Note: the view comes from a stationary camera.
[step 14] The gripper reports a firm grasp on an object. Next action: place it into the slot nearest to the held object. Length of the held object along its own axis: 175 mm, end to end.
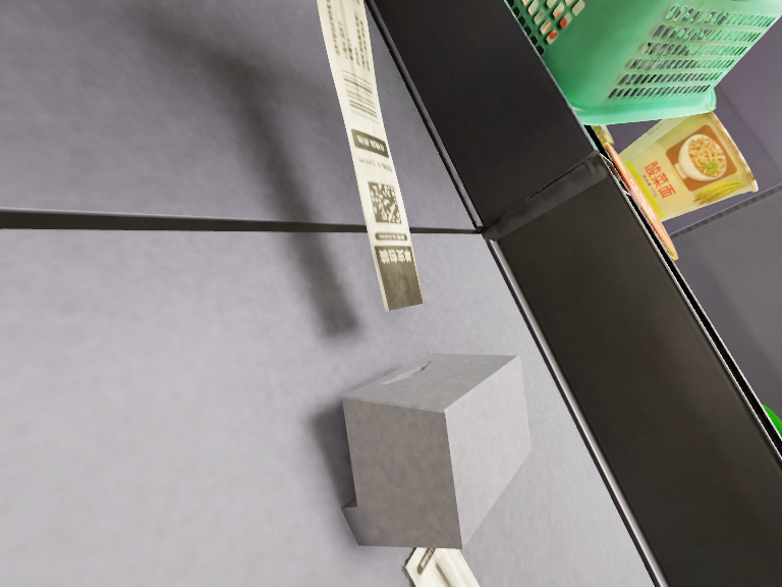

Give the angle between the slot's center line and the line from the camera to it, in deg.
75°

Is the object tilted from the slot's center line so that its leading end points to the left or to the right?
Right

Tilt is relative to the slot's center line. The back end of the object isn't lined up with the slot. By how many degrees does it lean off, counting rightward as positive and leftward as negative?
-4°

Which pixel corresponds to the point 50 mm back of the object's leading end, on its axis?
(382, 184)

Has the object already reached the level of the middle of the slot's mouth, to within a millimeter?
No

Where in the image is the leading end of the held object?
(407, 306)

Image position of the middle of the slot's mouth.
(413, 372)

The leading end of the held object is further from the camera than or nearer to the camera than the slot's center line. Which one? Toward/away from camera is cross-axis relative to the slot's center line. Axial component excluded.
Further

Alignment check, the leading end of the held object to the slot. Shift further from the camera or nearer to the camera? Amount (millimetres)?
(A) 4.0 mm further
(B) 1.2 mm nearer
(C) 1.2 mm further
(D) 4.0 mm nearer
D

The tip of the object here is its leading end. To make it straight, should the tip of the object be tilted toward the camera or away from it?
The tip should be tilted 5° away from the camera.

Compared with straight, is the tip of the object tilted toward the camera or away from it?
The tip is tilted 5° toward the camera.

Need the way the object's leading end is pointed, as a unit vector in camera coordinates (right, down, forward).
[0.20, 0.98, -0.04]
